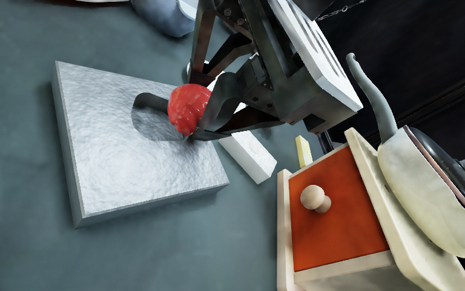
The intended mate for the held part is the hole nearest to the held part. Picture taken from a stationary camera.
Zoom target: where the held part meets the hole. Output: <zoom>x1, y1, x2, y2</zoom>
<zoom>100, 10, 290, 200</zoom>
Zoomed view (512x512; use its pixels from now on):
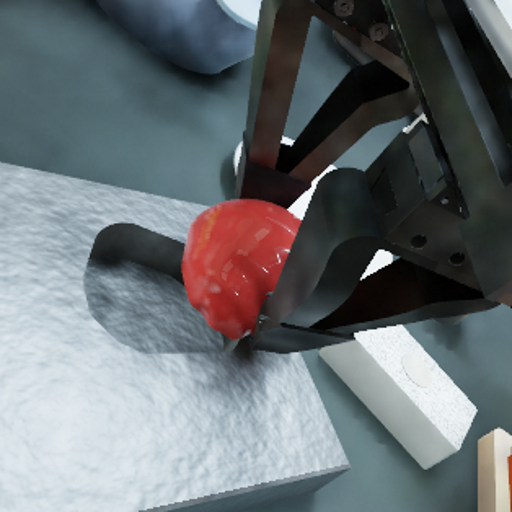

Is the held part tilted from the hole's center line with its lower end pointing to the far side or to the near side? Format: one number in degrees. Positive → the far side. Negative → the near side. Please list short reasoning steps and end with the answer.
Lower end at [246, 285]
20 mm back along its center line: [283, 253]
If it were straight, that would be at [278, 248]
The difference has a component of 0.4 px to the near side
At about 1.69 px/mm, that's 0.4 / 1.69 = 0.2 mm
Its tail end leans asin(0.2 / 20) = 1° that way, so its lower end points to the far side
Answer: +1

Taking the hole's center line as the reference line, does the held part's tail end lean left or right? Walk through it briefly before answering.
Lower end at [246, 285]
20 mm back along its center line: [283, 253]
If it were straight, that would be at [278, 248]
The difference has a component of 6.8 px right
At about 3.18 px/mm, that's 6.8 / 3.18 = 2.1 mm
Its tail end leans asin(2.1 / 20) = 6° that way, so its lower end points left
Answer: right

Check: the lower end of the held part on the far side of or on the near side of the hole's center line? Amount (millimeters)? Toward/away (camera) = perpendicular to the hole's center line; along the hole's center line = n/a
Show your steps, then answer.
Lower end at [246, 285], hole at [168, 293]
Gap along the axis ≈ 8.5 mm
Pushed straight in, it lands at [234, 300]
Its miss has a component of 33.8 px to the far side
Scale that way ≈ 1.96 px/mm
Offset = 33.8 / 1.96 = 17.2 mm
Answer: 17.2 mm to the far side
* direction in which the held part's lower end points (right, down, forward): [-0.70, 0.45, 0.56]
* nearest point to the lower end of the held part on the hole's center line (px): [180, 276]
